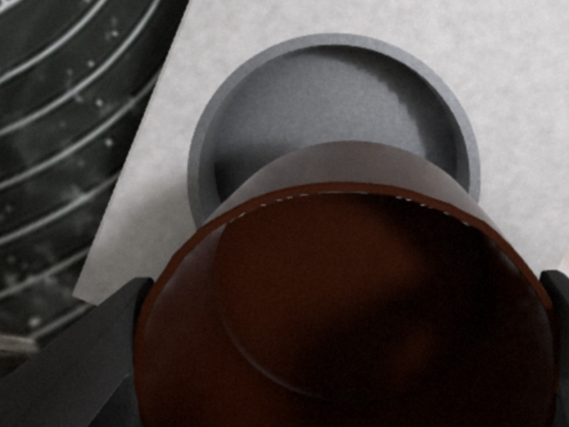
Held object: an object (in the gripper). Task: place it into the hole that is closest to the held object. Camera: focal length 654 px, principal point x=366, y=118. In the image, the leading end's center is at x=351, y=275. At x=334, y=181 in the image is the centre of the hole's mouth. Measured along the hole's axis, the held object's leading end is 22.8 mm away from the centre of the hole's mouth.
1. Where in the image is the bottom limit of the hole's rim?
x=335, y=311
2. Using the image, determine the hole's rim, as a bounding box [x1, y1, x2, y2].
[198, 44, 469, 310]
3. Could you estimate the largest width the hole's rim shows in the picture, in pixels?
272
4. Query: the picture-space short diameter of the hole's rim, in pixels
265
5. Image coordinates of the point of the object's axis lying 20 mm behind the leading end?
x=349, y=336
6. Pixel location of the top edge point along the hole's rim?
x=333, y=44
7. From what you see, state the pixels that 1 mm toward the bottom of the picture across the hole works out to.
4.3
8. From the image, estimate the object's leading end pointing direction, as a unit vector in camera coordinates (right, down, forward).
[0.00, -0.27, 0.96]
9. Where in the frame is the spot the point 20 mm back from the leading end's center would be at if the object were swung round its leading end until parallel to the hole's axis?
x=352, y=318
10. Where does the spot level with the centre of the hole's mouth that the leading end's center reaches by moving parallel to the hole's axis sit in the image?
x=351, y=239
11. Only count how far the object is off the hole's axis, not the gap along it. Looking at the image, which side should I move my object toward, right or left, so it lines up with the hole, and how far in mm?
Left, 4 mm
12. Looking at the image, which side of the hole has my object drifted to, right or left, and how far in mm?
Right, 4 mm
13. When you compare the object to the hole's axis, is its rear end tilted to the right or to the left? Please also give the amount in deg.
1° left
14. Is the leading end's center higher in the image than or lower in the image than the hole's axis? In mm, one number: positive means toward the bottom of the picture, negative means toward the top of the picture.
14
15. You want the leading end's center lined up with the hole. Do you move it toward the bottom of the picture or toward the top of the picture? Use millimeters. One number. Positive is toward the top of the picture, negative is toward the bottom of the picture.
14
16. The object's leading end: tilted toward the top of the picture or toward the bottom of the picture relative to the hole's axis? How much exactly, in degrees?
9° up
